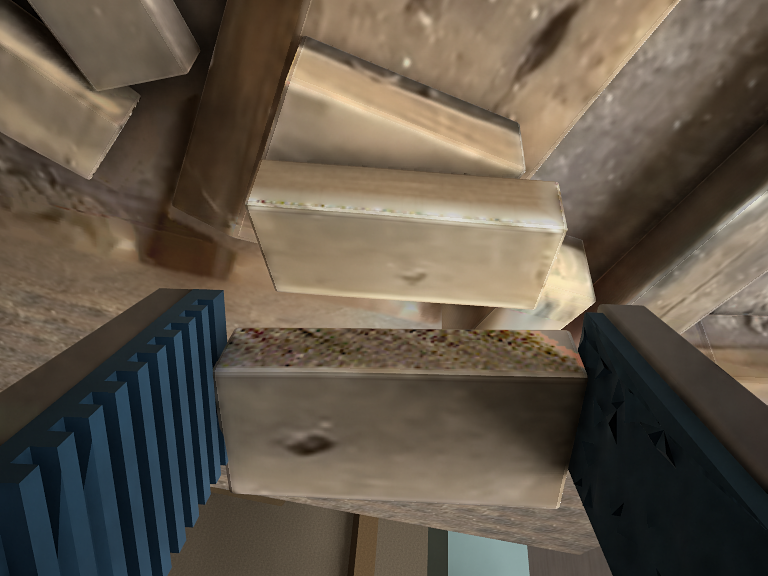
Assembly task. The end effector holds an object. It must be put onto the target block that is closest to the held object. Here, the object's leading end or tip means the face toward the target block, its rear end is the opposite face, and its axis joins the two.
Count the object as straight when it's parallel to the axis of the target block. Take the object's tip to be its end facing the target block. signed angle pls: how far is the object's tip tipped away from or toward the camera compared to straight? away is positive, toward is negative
+19°

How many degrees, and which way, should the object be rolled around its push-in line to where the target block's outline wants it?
3° clockwise.

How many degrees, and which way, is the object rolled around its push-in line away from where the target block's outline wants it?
3° counterclockwise.

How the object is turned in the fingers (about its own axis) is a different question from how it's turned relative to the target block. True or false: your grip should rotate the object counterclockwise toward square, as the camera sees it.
False

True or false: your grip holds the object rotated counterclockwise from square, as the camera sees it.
True
